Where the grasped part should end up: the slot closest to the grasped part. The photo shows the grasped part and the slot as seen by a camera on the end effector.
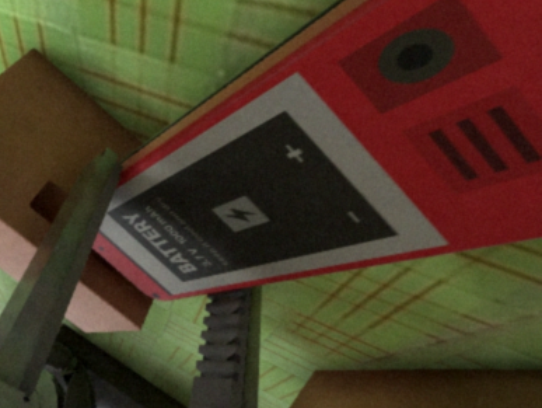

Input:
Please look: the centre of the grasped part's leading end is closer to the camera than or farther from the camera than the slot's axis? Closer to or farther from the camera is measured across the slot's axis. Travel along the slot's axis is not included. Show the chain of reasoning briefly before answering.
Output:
Leading end at x=114, y=249, slot at x=91, y=234
Gap along the axis ≈ 2.2 mm
Pushed straight in, it lands at x=111, y=250
Its miss has a component of 11.4 px farther from the camera
Scale that way ≈ 2.42 px/mm
Offset = 11.4 / 2.42 = 4.7 mm
Answer: Farther

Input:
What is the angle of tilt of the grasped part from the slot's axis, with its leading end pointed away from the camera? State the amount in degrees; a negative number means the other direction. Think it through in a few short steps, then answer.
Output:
If it were straight, the grasped part would be seen about 33° from end-on
It's seen about 37° from end-on
Its rear end leans 37 - 33 = 4° farther from the camera, so its leading end points closer to the camera
Answer: -4

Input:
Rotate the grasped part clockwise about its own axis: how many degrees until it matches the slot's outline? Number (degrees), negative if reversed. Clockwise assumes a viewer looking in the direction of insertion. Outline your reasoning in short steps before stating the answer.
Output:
Across its leading end, its midline runs from x=72, y=211 to x=155, y=285
Matched to the slot, that would run from x=71, y=212 to x=155, y=284
So it's rolled about 1° clockwise
Answer: -1

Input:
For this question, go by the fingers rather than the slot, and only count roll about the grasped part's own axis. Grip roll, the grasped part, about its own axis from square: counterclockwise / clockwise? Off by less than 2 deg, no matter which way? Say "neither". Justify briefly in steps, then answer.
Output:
Across its leading end, its midline runs from x=72, y=211 to x=155, y=285
Square in the fingers, that would run from x=67, y=218 to x=157, y=277
So it's rolled about 9° clockwise
Answer: Clockwise
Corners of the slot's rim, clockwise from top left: x=49, y=179, x=147, y=259, x=133, y=289, x=28, y=205
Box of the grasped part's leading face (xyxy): [62, 199, 161, 299]
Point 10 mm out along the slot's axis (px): x=104, y=226
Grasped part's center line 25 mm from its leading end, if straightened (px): x=158, y=230
